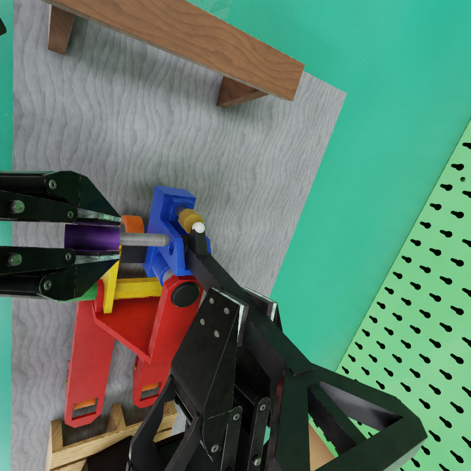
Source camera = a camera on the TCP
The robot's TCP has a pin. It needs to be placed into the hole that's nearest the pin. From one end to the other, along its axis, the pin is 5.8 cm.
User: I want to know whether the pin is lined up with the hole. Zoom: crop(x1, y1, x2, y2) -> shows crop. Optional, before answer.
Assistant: crop(110, 170, 210, 270)
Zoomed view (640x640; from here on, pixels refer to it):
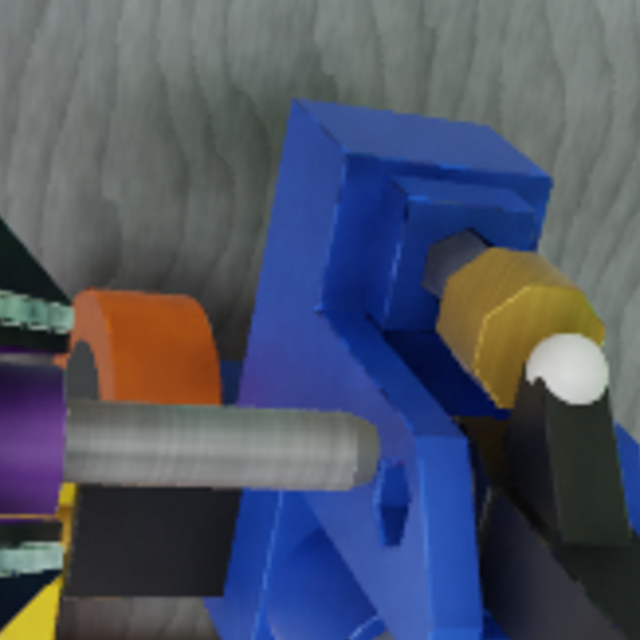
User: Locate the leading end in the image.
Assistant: (371, 452)
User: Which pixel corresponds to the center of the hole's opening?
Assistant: (391, 502)
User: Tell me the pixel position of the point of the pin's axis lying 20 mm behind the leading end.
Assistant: (168, 444)
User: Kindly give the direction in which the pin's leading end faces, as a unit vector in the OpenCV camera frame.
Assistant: [0.87, 0.04, 0.49]
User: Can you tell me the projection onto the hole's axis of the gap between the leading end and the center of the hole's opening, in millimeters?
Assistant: 3.5
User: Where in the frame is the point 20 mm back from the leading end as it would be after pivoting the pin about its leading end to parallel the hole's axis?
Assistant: (171, 444)
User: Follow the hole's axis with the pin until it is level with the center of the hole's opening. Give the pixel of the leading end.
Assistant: (403, 453)
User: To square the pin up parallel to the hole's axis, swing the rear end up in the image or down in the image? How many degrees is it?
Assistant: 0°
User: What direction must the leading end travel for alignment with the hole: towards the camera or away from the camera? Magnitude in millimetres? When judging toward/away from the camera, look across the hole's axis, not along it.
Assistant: 2.8 mm away
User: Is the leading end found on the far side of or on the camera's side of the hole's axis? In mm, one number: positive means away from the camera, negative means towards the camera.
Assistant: -2.8
